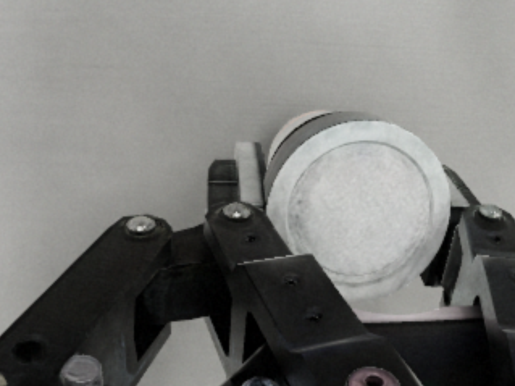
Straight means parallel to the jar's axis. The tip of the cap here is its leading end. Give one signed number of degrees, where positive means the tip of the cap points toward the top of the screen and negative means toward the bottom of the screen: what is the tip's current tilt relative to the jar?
8

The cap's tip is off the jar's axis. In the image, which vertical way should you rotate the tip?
Down

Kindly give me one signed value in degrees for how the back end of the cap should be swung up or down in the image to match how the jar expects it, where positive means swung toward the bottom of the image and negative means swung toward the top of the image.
-8°

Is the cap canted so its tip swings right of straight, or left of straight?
Left

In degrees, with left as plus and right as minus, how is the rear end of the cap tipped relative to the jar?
-7°
